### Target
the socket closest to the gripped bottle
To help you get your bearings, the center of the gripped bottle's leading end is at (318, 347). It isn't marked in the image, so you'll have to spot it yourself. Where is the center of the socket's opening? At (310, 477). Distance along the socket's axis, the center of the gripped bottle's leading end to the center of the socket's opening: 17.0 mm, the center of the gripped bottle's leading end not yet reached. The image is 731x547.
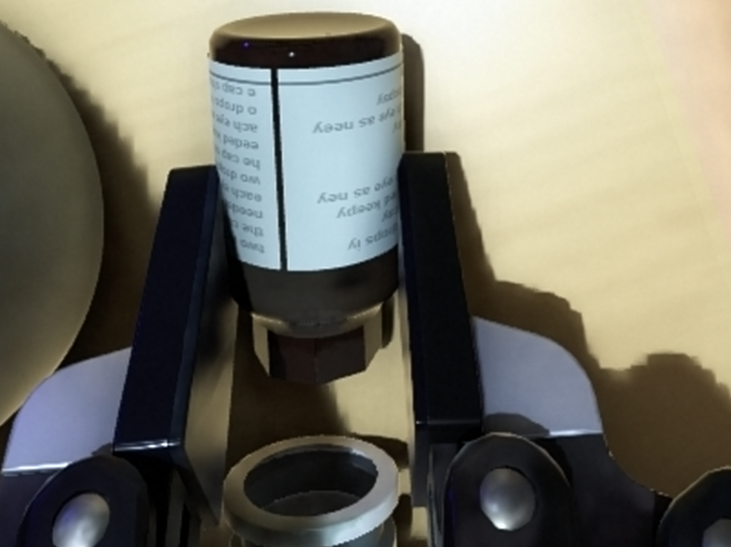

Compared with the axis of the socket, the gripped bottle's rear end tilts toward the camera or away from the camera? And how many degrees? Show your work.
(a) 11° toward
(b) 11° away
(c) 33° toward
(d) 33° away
If it were straight, the gripped bottle would be seen about 70° from end-on
It's seen about 59° from end-on
Its rear end leans 70 - 59 = 11° toward the camera, so its leading end points away from the camera
Final answer: a
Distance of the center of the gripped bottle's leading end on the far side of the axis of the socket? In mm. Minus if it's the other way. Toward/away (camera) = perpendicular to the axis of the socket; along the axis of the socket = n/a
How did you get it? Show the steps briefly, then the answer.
Leading end at (318, 347), socket at (310, 477)
Gap along the axis ≈ 17.0 mm
Pushed straight in, it lands at (323, 466)
Its miss has a component of 10.0 px away from the camera
Scale that way ≈ 3.73 px/mm
Offset = 10.0 / 3.73 = 2.7 mm
Final answer: 2.7
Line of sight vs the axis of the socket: 62°
